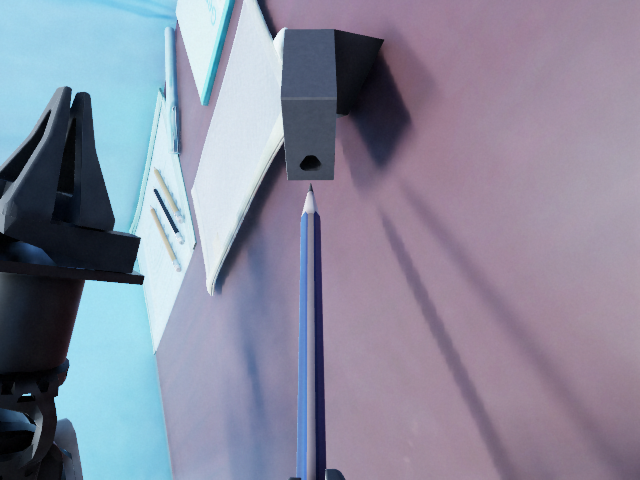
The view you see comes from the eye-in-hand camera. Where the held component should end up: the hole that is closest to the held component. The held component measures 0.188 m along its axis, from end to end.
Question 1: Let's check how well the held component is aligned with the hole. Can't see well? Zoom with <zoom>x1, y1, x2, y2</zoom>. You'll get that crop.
<zoom>250, 110, 400, 260</zoom>
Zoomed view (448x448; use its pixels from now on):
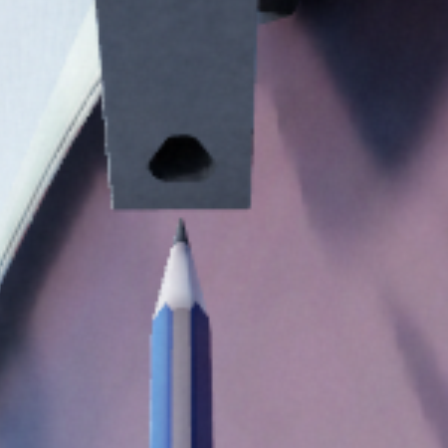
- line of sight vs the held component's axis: 40 degrees

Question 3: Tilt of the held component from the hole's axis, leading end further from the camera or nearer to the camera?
further

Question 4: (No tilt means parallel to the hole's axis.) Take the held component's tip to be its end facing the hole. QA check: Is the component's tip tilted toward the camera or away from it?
The tip is tilted 8° away from the camera.

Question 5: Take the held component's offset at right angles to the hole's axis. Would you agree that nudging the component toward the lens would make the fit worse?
No

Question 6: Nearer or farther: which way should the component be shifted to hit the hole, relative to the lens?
Nearer
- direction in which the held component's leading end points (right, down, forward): [-0.02, -0.73, 0.68]
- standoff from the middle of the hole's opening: 6.1 mm
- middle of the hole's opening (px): (182, 161)
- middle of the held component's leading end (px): (181, 219)
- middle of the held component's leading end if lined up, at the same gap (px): (182, 195)

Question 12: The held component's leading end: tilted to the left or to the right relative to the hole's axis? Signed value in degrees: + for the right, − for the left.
0
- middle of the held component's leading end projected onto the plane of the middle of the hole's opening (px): (181, 185)
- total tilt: 8 degrees
